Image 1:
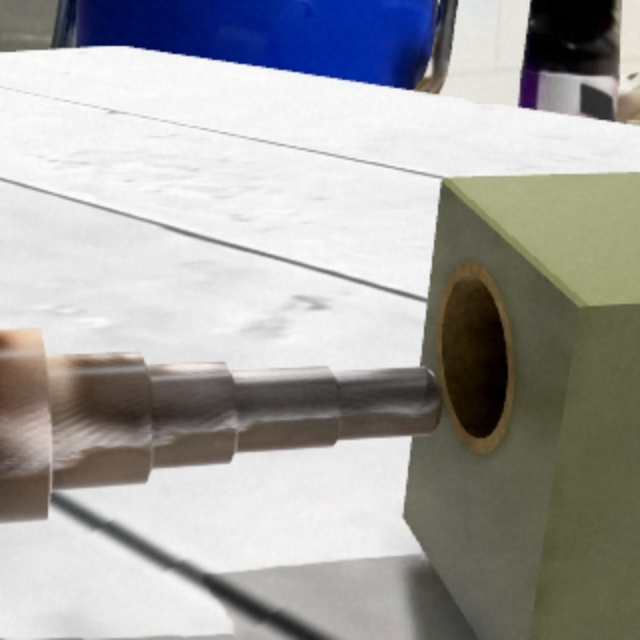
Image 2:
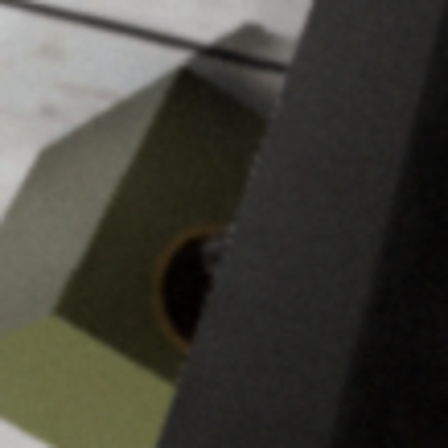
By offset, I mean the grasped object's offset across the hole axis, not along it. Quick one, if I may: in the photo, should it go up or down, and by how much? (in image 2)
Down, 3.8 mm
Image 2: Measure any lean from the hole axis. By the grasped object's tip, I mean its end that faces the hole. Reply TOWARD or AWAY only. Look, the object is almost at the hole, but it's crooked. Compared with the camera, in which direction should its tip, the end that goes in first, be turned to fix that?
AWAY
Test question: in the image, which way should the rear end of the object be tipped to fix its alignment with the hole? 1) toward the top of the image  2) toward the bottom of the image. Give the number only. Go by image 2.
1
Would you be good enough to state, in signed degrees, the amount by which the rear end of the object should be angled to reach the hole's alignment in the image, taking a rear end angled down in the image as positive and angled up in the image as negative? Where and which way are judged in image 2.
-2°
